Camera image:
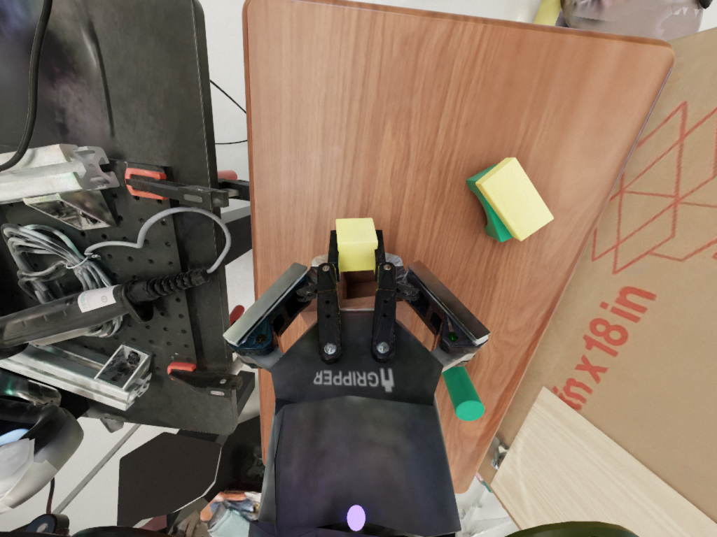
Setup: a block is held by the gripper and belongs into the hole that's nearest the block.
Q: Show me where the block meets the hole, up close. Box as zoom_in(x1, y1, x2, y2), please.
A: zoom_in(280, 200, 410, 330)
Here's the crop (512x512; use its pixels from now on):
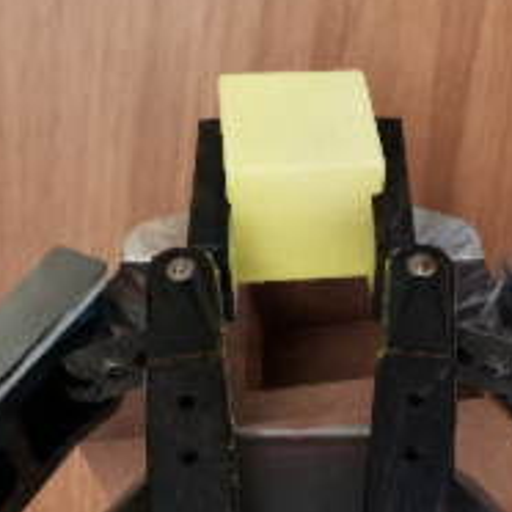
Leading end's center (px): [297, 229]
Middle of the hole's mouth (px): [316, 326]
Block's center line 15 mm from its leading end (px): [299, 174]
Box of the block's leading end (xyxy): [225, 179, 376, 285]
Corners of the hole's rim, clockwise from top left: [248, 283], [383, 266], [394, 375], [243, 393]
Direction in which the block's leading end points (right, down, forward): [-0.03, 0.69, 0.72]
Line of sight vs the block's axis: 46°
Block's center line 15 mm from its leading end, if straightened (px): [284, 173]
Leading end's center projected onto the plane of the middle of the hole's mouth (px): [315, 303]
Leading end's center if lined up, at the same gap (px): [298, 252]

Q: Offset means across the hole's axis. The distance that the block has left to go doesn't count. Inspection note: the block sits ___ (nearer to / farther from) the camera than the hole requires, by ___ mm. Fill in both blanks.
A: Farther from, 7.0 mm

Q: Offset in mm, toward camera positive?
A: -7.0 mm

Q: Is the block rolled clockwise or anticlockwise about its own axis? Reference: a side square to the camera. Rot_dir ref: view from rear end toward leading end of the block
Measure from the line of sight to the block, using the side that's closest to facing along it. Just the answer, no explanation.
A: Anticlockwise

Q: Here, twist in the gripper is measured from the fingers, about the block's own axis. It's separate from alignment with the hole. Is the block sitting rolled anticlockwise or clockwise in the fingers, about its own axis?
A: Anticlockwise

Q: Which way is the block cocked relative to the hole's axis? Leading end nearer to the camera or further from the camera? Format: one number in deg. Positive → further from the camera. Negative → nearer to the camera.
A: 4

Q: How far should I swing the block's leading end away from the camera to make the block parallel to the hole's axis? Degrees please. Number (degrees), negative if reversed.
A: -4

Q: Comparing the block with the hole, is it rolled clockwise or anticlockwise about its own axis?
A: Anticlockwise
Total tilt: 12°
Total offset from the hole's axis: 7.1 mm
